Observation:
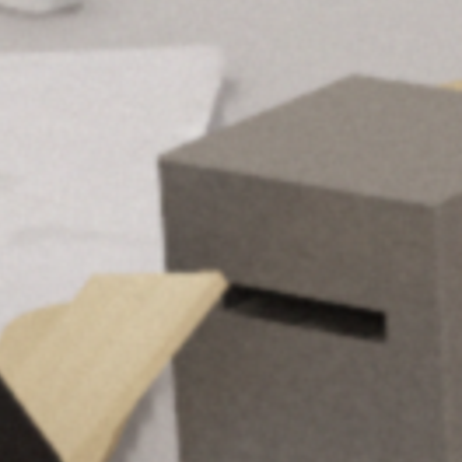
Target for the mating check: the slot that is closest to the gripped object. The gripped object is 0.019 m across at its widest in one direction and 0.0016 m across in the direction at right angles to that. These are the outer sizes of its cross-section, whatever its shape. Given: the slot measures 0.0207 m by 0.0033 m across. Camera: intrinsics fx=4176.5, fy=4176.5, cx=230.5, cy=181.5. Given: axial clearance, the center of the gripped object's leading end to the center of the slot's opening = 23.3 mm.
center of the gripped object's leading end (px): (159, 279)
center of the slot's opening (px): (303, 312)
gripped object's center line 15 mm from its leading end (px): (70, 391)
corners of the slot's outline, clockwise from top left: (220, 281), (385, 312), (387, 344), (223, 312)
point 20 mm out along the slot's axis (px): (176, 372)
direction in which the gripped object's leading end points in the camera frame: [0.55, -0.68, 0.48]
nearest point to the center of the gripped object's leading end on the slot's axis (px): (154, 382)
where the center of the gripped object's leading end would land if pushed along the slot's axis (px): (309, 212)
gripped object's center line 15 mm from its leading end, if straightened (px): (56, 325)
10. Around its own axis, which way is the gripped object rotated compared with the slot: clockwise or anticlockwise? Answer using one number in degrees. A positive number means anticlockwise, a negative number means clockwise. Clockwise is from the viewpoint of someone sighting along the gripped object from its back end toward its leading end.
14
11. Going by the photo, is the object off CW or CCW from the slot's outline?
It's off 14° CCW.
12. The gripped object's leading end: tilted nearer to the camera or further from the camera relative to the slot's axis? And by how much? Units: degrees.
nearer, 16 deg
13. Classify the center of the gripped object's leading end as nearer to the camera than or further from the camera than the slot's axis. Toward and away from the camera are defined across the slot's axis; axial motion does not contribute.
nearer
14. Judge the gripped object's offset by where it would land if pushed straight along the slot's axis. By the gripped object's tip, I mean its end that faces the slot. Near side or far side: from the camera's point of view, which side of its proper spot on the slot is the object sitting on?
Near side
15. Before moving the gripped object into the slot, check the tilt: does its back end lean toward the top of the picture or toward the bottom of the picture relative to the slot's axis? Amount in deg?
down, 24 deg
